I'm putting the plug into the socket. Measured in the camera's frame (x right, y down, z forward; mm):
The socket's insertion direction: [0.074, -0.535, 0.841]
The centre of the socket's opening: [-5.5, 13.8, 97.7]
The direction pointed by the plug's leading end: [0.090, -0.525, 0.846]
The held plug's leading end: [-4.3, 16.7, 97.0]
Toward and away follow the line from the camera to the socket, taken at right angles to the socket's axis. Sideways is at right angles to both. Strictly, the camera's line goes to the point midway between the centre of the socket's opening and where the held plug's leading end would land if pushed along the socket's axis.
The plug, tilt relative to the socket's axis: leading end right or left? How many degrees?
1.0° right
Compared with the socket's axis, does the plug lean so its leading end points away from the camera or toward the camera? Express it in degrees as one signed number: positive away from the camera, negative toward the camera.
0.5
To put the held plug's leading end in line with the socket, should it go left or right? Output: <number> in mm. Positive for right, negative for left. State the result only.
-1.7
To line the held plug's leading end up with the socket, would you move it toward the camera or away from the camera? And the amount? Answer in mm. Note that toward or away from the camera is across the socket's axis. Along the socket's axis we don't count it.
1.9 mm toward
